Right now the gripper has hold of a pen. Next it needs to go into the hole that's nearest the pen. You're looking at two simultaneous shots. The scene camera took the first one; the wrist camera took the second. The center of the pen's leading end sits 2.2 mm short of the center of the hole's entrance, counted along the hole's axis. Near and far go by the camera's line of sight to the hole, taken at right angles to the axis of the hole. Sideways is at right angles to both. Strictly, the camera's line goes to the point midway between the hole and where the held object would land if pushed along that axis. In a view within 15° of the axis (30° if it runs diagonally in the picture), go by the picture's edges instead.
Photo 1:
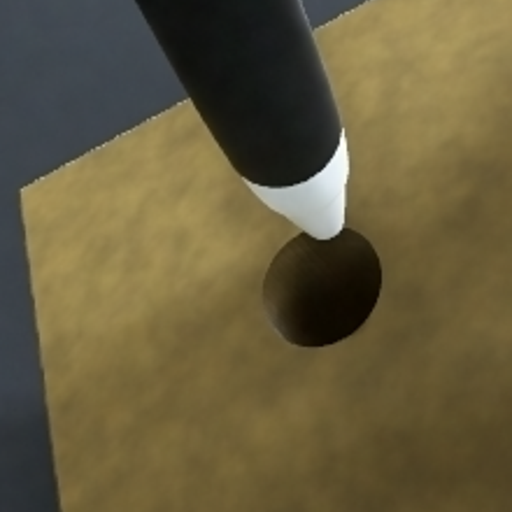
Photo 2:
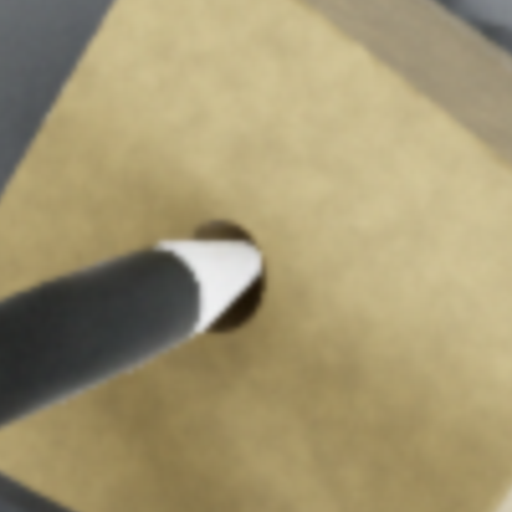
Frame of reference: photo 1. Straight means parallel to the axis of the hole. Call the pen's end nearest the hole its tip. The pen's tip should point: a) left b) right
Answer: b

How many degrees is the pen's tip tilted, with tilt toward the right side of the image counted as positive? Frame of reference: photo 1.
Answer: -6°

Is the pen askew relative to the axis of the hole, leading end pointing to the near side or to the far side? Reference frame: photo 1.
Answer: far side

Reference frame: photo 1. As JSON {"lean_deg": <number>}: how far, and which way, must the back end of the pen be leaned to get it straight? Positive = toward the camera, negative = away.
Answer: {"lean_deg": -9}

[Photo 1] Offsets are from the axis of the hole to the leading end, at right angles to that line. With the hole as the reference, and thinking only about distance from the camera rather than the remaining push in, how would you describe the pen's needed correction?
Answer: Closer to the camera
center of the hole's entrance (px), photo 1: (320, 284)
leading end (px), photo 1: (324, 222)
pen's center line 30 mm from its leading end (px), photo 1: (249, 61)
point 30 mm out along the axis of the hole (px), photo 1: (179, 133)
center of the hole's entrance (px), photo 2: (218, 275)
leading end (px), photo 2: (246, 259)
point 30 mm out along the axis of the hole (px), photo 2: (50, 286)
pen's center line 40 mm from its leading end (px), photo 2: (33, 349)
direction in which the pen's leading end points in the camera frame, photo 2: [0.48, -0.08, 0.87]
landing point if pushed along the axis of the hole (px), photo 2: (257, 259)
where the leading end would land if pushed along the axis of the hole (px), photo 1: (332, 232)

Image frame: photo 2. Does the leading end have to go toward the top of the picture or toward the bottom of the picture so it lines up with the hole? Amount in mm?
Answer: down, 1.6 mm

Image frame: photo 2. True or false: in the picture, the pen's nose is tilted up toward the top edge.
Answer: True
